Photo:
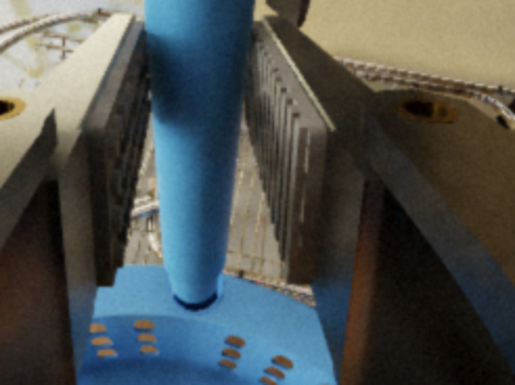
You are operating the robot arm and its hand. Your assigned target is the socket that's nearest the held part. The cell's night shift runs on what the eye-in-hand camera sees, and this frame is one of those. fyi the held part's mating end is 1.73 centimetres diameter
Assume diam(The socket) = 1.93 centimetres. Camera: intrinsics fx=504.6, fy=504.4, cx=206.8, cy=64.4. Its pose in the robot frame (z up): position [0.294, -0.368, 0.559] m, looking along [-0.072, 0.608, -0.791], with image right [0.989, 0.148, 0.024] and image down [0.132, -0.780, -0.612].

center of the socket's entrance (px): (196, 283)
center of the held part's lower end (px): (194, 279)
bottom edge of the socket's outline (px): (195, 311)
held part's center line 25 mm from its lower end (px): (194, 245)
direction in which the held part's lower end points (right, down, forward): [-0.03, 0.73, 0.68]
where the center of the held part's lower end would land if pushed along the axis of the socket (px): (194, 291)
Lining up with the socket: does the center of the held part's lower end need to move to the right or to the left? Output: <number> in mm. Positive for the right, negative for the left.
1
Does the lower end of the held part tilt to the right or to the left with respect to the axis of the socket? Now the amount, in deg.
0.1° left
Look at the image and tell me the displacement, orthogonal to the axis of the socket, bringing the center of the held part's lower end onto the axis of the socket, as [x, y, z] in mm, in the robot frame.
[0.3, 2.8, 0.0]
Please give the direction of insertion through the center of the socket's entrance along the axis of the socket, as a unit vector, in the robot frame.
[0.00, 0.00, -1.00]
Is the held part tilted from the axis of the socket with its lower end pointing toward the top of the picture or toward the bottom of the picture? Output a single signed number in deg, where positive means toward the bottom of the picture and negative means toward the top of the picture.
9.4
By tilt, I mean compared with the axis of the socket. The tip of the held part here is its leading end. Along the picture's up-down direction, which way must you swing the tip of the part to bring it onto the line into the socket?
Upward
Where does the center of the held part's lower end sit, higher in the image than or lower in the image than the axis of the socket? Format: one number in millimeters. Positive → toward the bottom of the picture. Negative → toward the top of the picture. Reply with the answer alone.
3
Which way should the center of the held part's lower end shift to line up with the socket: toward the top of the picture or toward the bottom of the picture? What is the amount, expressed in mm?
3 mm up
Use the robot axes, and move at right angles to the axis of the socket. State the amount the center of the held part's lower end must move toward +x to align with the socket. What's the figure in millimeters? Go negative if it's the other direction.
0
